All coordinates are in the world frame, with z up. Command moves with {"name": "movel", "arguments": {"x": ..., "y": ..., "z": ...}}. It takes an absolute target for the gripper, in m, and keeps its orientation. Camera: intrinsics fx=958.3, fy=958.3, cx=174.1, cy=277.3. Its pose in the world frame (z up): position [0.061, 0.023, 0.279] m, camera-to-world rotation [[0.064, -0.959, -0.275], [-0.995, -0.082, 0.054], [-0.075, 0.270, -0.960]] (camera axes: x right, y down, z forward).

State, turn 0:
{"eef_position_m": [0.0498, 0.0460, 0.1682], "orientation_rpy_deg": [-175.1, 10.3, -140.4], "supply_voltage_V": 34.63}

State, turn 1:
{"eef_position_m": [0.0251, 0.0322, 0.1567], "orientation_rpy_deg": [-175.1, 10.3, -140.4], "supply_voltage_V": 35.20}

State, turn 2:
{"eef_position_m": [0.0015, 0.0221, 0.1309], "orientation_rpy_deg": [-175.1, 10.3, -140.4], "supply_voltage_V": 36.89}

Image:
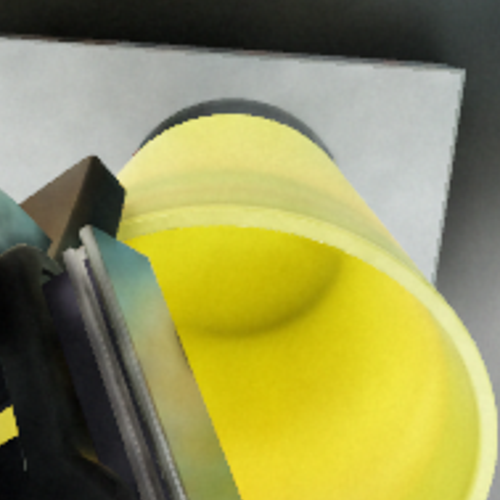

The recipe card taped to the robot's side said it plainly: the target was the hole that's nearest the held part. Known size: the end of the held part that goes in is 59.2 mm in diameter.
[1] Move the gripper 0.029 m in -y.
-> {"name": "movel", "arguments": {"x": 0.0015, "y": -0.0069, "z": 0.1309}}
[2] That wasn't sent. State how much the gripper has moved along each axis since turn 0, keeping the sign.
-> [-0.0483, -0.0239, -0.0373]
